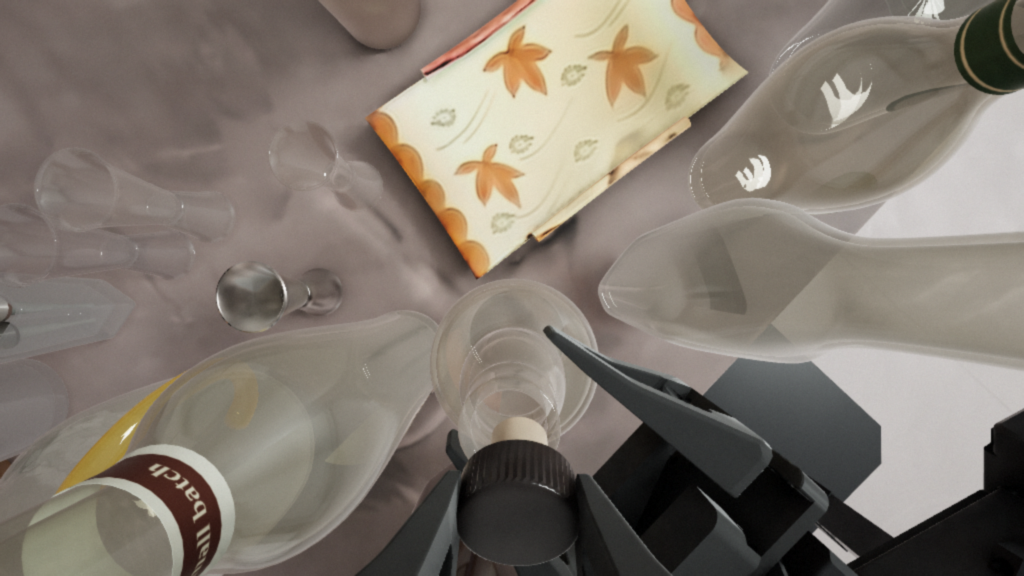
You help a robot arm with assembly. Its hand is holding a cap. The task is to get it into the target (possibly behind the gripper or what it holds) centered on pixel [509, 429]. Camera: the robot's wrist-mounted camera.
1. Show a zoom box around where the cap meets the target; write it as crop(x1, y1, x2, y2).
crop(390, 336, 630, 576)
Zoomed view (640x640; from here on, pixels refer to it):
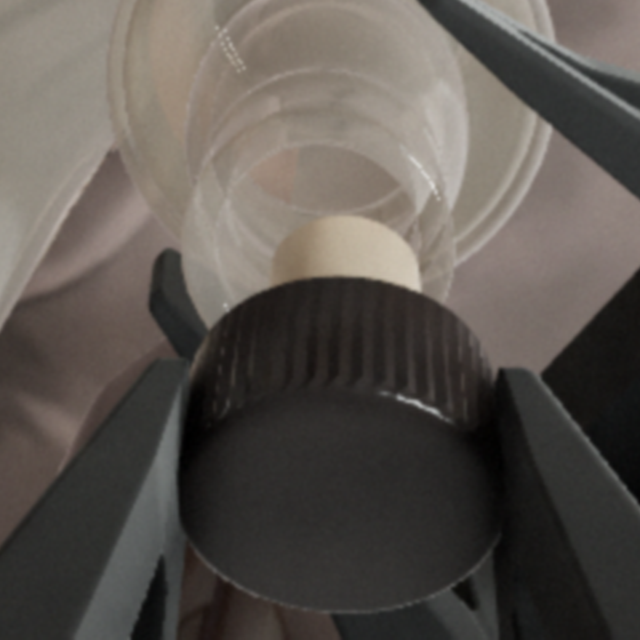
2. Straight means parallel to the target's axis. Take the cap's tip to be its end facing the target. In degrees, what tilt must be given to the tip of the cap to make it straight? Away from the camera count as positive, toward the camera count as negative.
+24°
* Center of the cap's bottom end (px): [344, 267]
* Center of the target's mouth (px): [317, 249]
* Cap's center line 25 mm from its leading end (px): [340, 486]
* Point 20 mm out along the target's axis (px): [311, 327]
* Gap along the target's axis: 5.2 mm
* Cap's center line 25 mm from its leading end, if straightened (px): [343, 379]
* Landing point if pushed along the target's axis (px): [344, 249]
